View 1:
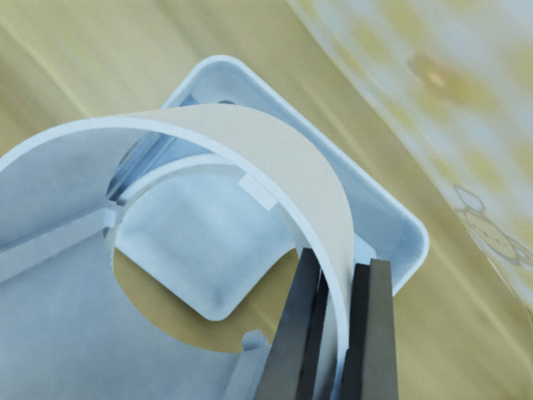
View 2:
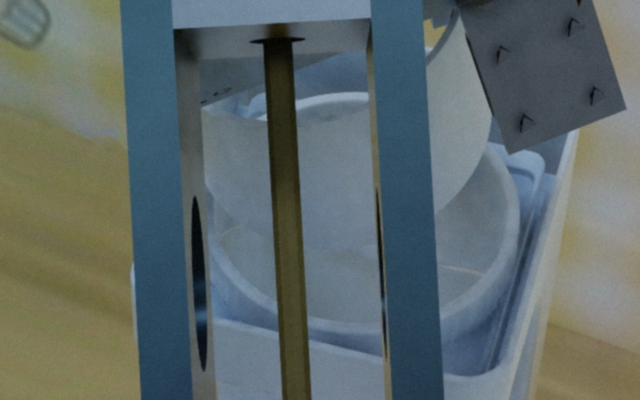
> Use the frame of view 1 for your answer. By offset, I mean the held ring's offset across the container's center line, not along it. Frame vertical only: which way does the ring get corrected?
Toward the bottom
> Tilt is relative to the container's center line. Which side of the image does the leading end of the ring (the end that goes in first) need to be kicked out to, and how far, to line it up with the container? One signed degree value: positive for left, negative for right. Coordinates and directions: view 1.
14°
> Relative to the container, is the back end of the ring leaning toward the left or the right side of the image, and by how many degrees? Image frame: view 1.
Toward the left side, 14 degrees
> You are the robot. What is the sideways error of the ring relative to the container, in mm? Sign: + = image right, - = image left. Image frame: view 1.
-1 mm
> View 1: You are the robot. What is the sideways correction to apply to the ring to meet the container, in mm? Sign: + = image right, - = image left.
+1 mm
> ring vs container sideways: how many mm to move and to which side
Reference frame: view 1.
1 mm, right
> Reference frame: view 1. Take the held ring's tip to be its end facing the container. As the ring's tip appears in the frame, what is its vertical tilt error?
Tip tilted up
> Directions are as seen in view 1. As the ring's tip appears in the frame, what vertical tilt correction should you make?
Tip tilted down
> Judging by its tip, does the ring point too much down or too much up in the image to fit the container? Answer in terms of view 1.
up
